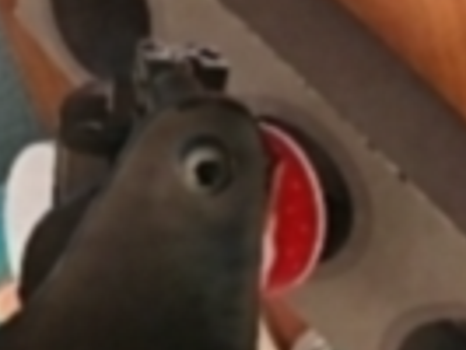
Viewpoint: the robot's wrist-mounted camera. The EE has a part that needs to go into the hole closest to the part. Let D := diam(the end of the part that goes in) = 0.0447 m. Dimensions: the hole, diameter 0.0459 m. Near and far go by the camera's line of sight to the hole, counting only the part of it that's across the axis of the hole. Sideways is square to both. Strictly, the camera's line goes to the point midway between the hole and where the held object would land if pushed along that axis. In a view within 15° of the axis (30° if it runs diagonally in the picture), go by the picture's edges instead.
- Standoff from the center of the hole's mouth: 8.4 mm
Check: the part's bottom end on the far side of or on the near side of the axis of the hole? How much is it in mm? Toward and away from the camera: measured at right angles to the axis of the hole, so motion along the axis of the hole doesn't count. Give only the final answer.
Near side, 0.4 mm
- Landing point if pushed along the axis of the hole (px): (276, 192)
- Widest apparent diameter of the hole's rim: 171 px
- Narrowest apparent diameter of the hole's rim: 118 px
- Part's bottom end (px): (258, 207)
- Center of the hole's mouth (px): (276, 193)
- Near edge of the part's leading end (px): (313, 164)
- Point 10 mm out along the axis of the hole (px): (255, 212)
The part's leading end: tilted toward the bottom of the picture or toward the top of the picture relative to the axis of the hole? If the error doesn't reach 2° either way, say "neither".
Down
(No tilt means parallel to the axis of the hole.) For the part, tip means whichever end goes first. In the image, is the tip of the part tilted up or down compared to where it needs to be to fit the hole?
down
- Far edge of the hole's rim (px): (235, 228)
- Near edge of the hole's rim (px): (325, 150)
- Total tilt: 20°
